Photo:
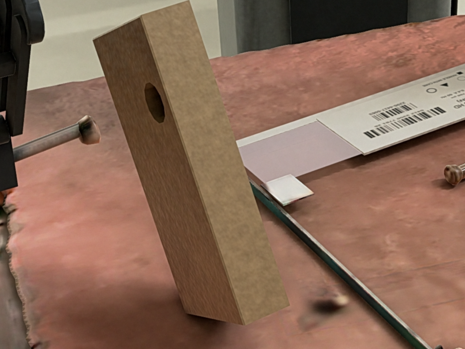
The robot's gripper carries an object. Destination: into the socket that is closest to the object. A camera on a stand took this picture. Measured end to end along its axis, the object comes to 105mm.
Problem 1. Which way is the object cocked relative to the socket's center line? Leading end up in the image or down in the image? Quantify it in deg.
up, 2°
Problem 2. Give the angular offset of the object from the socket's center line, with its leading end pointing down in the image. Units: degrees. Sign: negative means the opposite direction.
-2
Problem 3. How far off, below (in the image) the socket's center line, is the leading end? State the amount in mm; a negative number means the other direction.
+1
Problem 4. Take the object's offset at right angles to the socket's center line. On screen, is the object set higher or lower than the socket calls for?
lower
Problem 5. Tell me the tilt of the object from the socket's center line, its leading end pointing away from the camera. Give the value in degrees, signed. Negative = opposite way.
-4
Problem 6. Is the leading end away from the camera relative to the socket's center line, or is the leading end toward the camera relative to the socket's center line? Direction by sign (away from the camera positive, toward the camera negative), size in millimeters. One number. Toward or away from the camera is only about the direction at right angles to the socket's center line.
+8
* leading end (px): (95, 128)
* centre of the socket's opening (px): (154, 103)
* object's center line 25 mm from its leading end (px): (19, 157)
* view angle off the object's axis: 76°
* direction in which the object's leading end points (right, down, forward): [0.88, -0.37, 0.29]
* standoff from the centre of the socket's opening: 18 mm
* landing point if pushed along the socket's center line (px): (147, 109)
